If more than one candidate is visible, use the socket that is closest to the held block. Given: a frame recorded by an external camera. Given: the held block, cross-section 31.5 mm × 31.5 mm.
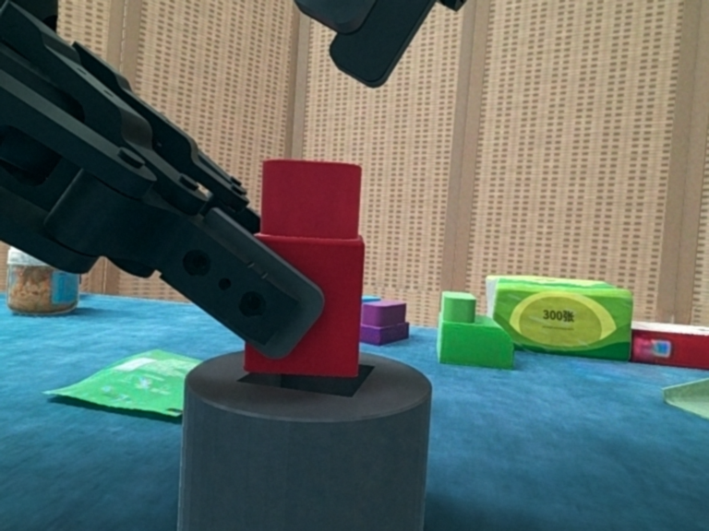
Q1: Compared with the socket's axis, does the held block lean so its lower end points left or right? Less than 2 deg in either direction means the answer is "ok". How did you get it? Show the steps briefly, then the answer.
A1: Lower end at (306, 355)
50 mm back along its center line: (313, 192)
If it were straight, that would be at (315, 194)
The difference has a component of 2.2 px left
At about 3.34 px/mm, that's 2.2 / 3.34 = 0.7 mm
Its back end leans asin(0.7 / 50) = 1° that way, so its lower end points right
Final answer: ok
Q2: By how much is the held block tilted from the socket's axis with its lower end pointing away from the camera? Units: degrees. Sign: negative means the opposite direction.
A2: 5
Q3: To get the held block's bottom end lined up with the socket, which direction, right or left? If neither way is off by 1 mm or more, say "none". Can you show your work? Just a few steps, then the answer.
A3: Lower end at (306, 355), socket at (311, 373)
Gap along the axis ≈ 6.2 mm
Pushed straight in, it lands at (305, 375)
Its miss has a component of 6.5 px left
Scale that way ≈ 3.2 px/mm
Offset = 6.5 / 3.2 = 2.0 mm
Final answer: right
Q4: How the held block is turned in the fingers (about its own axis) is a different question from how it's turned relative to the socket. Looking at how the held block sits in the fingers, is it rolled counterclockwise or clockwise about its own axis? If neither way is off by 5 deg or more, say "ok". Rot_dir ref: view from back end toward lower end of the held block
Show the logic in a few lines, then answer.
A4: Across its lower end, its midline runs from (255, 353) to (357, 358)
Square in the fingers, that would run from (255, 353) to (357, 357)
So it's rolled about 1° clockwise
Final answer: ok
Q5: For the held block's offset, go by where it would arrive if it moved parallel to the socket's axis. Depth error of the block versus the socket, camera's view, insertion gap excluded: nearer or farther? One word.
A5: nearer
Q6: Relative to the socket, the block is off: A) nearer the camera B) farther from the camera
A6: A
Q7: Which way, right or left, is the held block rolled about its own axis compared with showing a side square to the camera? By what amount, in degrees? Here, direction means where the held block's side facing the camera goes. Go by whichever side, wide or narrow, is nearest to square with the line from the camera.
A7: 5 deg left
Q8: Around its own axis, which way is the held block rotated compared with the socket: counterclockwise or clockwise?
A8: counterclockwise
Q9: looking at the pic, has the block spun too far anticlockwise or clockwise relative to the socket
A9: anticlockwise
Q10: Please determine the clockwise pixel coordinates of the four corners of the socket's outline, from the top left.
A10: (235, 381), (282, 354), (375, 366), (351, 397)
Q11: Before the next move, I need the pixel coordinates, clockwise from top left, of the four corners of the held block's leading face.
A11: (265, 338), (356, 342), (357, 377), (242, 371)
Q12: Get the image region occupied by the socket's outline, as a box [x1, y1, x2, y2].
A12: [235, 354, 375, 397]
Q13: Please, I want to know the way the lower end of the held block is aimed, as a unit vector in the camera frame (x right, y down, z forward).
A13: [-0.05, 0.99, 0.13]
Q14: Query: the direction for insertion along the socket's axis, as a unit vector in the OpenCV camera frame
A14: [-0.06, 1.00, 0.03]
